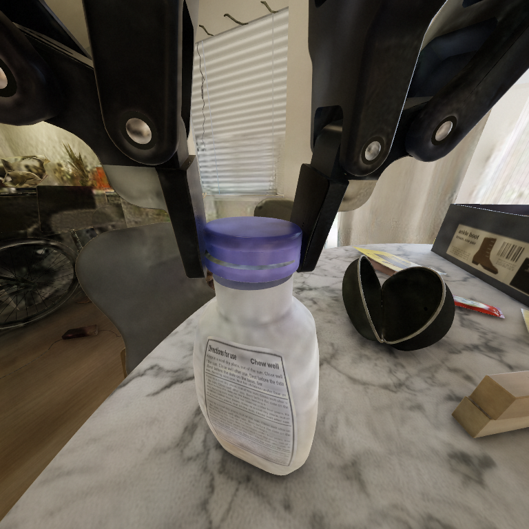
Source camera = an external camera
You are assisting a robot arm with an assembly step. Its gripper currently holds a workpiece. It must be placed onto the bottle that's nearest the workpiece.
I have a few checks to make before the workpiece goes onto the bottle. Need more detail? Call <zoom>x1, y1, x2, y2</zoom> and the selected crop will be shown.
<zoom>190, 180, 330, 320</zoom>
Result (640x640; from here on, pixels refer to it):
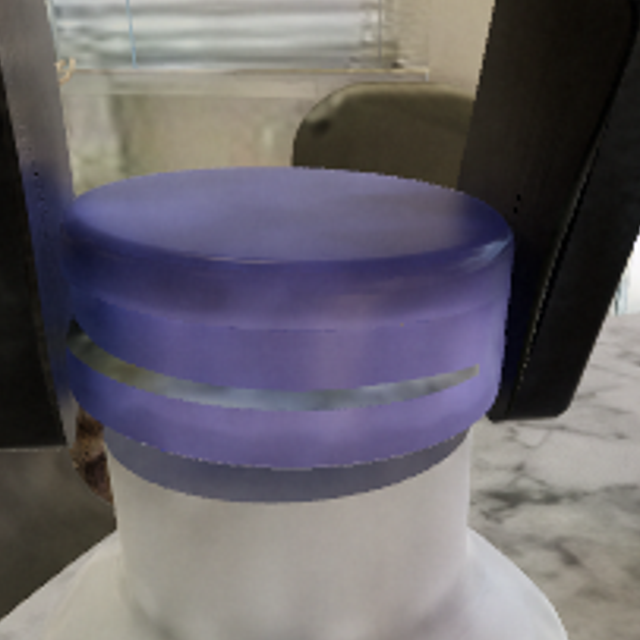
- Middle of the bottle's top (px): (287, 405)
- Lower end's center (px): (285, 363)
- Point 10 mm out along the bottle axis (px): (283, 307)
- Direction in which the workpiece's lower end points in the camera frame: [-0.04, 0.91, 0.42]
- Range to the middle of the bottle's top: 7.7 cm
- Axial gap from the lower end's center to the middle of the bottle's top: 4.4 mm
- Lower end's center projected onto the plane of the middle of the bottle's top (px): (288, 405)
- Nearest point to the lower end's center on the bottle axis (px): (285, 363)
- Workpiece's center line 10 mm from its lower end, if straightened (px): (280, 260)

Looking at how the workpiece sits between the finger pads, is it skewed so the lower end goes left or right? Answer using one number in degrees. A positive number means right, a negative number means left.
0

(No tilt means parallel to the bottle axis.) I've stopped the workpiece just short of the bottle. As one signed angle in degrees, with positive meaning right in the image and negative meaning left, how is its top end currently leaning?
3°
